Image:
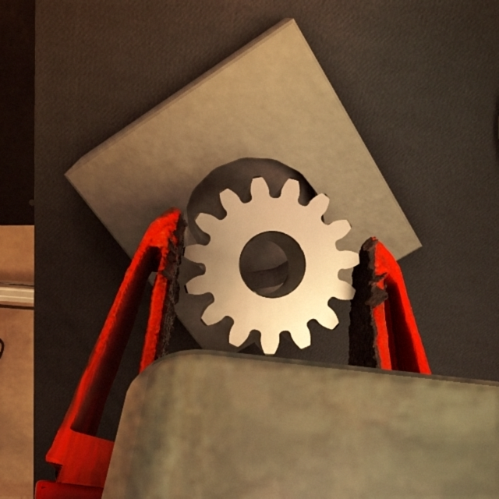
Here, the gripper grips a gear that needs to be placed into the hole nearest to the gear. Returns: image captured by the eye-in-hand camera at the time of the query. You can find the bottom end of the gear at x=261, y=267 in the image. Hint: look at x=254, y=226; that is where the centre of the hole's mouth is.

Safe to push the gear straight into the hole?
Not yet. Tilt the gear's rear end 6 deg left and 25 deg away from the camera, pivoting on its leading end. Then push it straight in.
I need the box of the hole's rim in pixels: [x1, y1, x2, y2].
[184, 157, 323, 289]
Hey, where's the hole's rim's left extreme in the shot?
x=184, y=235
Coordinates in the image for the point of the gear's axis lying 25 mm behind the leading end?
x=272, y=264
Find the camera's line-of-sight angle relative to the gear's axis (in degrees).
6 deg
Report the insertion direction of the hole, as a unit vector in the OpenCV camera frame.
[-0.04, -0.38, 0.92]
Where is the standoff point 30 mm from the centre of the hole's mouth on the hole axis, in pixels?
x=258, y=262
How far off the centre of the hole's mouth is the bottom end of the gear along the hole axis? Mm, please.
34.6 mm
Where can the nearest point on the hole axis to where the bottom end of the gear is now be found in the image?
x=259, y=269
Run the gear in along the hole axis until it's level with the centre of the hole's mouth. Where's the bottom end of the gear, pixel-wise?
x=255, y=224
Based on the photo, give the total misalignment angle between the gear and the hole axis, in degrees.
26 deg
